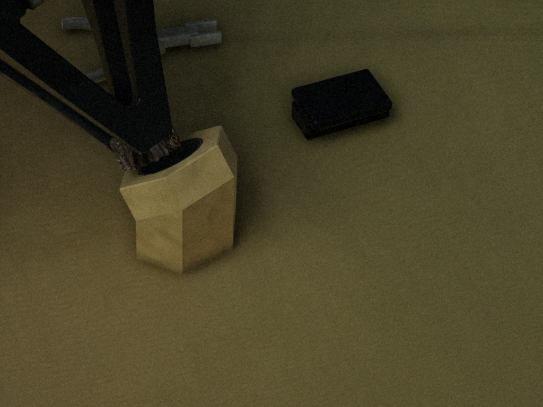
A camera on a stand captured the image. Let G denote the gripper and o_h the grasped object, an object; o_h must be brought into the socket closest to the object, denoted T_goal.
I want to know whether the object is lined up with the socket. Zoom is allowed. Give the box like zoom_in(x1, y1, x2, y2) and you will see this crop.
zoom_in(80, 90, 220, 230)
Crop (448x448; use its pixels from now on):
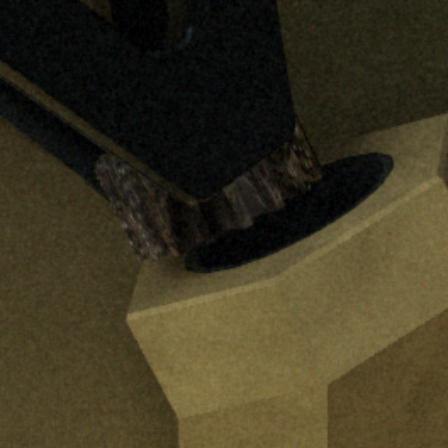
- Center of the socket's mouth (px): [289, 212]
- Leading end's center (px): [230, 215]
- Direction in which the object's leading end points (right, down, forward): [0.42, 0.88, 0.22]
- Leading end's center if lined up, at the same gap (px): [276, 188]
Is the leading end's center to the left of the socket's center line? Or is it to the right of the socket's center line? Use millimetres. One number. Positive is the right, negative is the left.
-5
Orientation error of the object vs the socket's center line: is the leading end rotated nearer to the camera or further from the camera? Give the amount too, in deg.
5° nearer
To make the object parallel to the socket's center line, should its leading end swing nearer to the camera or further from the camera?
Further
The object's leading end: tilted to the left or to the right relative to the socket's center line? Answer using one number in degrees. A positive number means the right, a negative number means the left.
-2
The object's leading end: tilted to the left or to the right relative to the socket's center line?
Left
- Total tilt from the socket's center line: 5°
